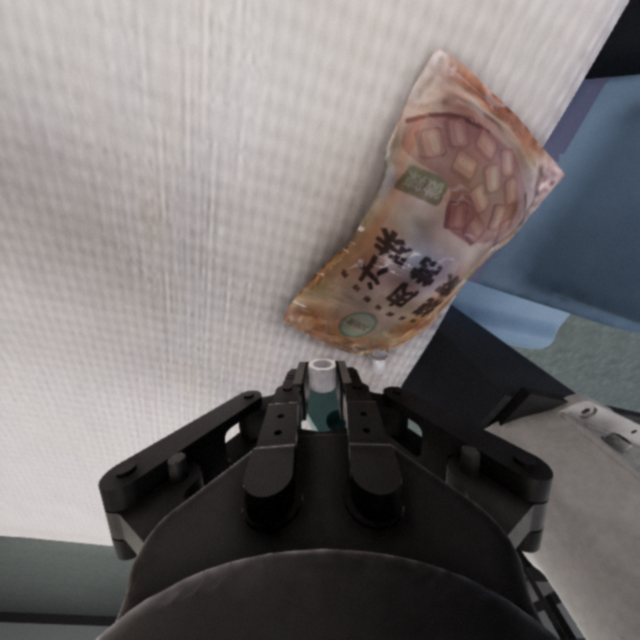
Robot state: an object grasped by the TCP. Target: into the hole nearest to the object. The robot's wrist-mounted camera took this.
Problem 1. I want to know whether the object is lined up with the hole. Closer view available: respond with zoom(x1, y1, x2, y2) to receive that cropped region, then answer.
zoom(280, 350, 400, 470)
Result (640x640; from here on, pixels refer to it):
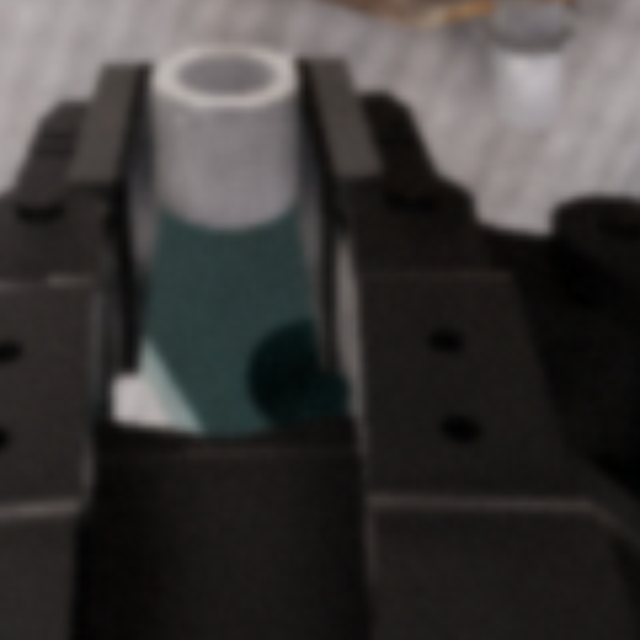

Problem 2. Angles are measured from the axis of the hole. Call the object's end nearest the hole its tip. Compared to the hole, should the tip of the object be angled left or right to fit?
Right.

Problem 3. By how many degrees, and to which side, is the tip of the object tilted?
7.9° to the left

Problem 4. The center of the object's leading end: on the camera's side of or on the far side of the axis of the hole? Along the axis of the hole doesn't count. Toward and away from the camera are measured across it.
camera's side

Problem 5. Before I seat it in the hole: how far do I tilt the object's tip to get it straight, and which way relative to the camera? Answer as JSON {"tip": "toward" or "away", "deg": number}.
{"tip": "away", "deg": 14.4}

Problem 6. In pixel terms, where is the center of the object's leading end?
(226, 192)

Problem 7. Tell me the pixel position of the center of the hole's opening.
(312, 374)

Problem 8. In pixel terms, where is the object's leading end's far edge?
(220, 158)

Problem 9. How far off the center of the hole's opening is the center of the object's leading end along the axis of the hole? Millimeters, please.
42 mm

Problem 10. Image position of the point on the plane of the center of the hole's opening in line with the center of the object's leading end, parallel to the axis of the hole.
(261, 404)

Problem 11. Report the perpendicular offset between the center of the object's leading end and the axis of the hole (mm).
9 mm
